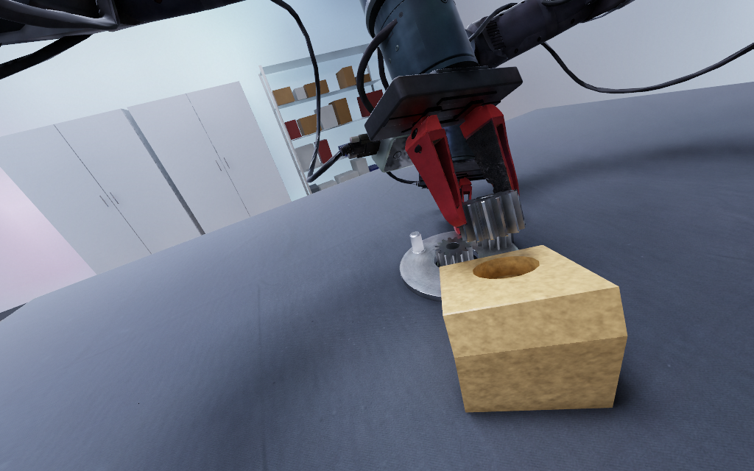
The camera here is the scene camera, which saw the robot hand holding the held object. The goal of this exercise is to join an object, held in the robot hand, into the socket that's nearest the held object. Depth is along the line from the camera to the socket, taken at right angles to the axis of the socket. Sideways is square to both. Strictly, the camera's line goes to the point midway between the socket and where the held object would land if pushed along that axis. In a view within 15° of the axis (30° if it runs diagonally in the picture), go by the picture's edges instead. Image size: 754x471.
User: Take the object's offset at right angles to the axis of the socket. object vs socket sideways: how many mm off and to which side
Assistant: 2.5 mm, left
